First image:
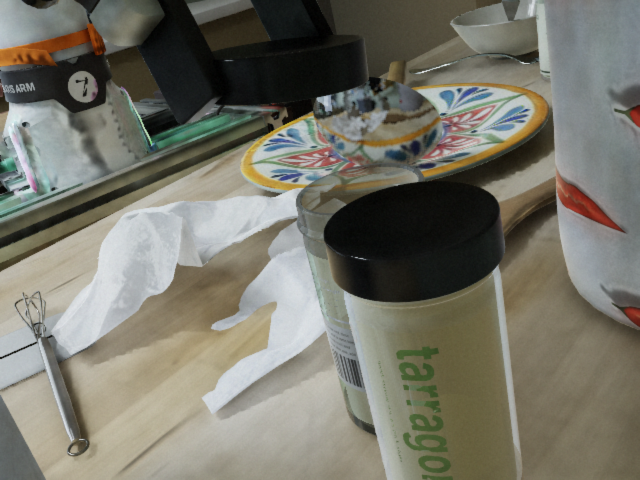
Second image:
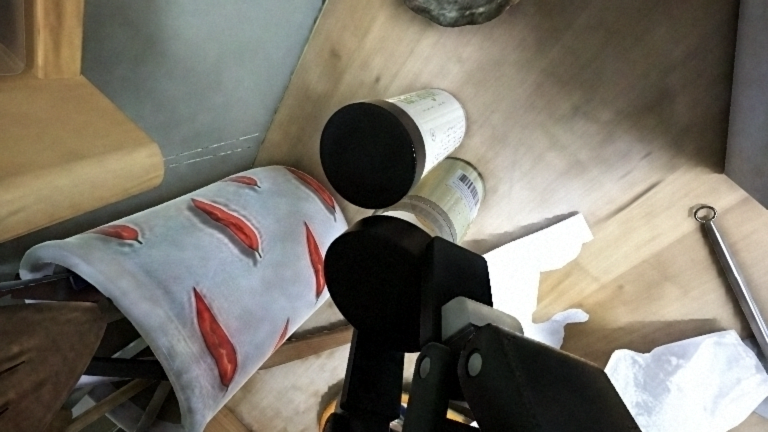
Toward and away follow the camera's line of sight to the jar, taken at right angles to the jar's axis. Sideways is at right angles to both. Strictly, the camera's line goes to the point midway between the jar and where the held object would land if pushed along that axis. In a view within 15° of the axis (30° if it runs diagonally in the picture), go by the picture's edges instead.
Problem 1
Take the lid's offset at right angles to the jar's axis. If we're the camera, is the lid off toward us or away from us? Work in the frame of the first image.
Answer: toward us
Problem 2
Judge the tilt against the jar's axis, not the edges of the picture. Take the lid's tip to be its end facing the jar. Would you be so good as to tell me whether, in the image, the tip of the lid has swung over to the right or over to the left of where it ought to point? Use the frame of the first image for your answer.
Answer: It has swung 6.2° over to the left.
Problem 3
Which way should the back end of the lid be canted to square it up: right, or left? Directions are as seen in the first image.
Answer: It should be canted left.
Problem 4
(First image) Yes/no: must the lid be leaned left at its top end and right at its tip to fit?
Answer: yes
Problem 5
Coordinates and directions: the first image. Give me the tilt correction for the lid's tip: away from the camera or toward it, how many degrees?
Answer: Away from the camera, 2.9°
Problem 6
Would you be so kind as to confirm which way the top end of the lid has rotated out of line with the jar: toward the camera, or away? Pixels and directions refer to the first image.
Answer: Away
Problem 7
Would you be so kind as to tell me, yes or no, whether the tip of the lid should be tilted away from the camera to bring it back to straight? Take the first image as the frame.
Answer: Yes
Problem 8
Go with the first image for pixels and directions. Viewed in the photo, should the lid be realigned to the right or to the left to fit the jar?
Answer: Right
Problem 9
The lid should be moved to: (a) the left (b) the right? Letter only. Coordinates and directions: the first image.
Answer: b
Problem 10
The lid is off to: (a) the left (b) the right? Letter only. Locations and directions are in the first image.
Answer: a
